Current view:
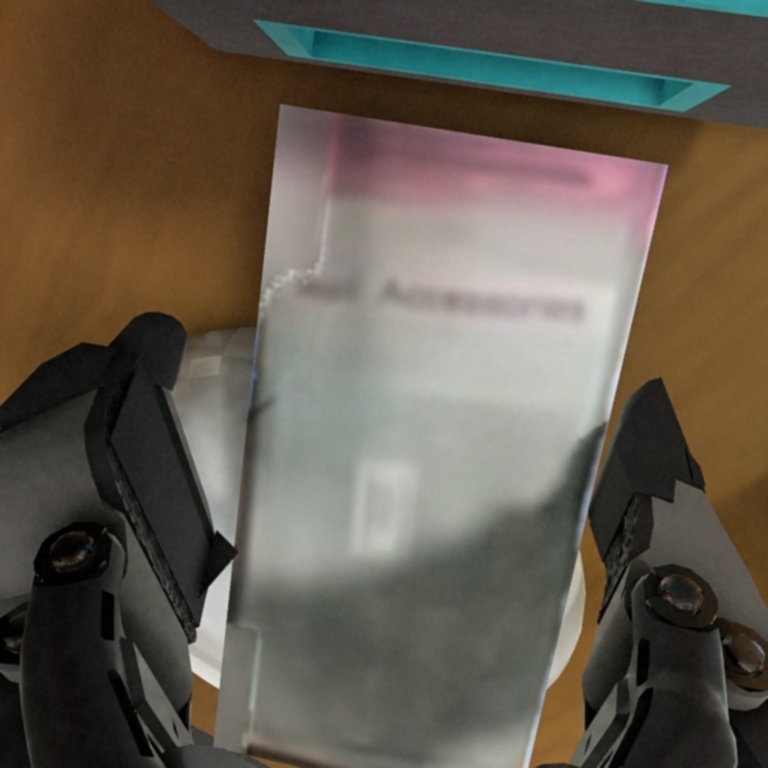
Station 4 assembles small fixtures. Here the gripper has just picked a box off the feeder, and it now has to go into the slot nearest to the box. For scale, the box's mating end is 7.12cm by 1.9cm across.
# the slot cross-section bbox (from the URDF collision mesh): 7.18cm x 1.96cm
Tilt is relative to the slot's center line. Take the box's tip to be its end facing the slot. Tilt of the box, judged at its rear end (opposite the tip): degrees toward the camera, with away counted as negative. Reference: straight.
4°
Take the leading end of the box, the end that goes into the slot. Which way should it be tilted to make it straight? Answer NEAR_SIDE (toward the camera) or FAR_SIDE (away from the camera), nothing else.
NEAR_SIDE
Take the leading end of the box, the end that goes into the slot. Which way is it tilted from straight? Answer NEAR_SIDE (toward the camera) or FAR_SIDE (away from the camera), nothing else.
FAR_SIDE
